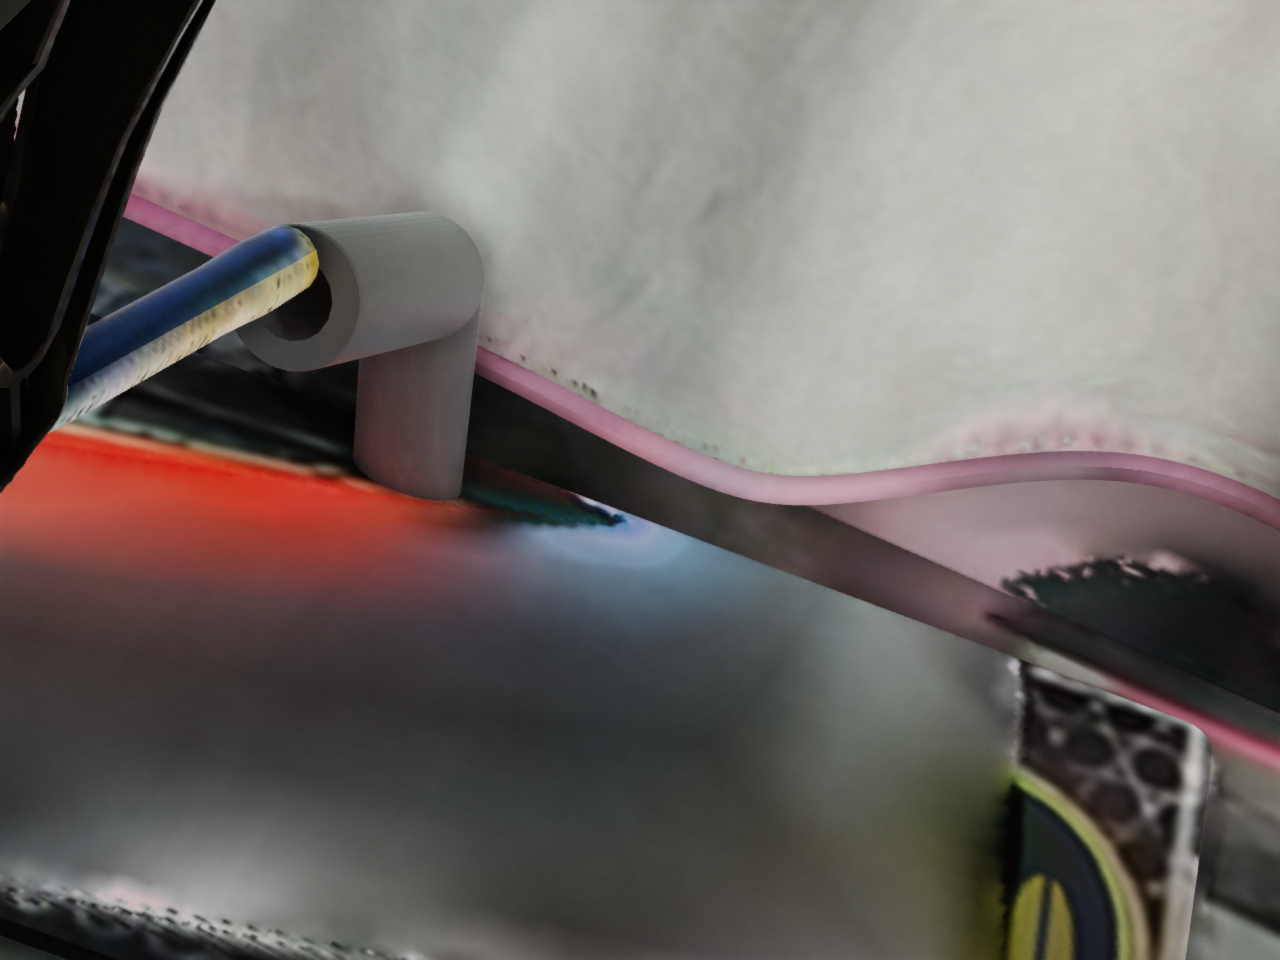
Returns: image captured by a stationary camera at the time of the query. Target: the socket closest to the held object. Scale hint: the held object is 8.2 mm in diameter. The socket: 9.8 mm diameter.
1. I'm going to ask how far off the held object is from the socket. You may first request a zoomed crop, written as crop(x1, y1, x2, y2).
crop(80, 140, 370, 430)
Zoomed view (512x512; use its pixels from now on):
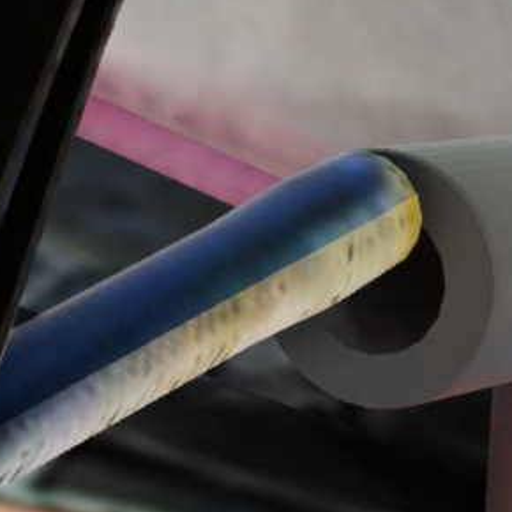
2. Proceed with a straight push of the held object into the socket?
Not yet. Swing the held object's back end 11 degrees toward the top of the picture and 3 degrees toward the viewer, pivoting on its leading end. Move the held object 4.5 mm toward the bottom of the picture and 0.9 mm away from the viewer. Then guide it straight in.
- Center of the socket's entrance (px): (375,280)
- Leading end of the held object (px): (365,210)
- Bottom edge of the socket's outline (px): (388,355)
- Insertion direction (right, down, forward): [0.28, -0.16, 0.95]
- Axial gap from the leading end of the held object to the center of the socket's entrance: 1.7 mm
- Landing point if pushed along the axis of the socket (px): (376,209)
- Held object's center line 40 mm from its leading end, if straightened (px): (43,252)
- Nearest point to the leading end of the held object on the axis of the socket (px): (364,281)
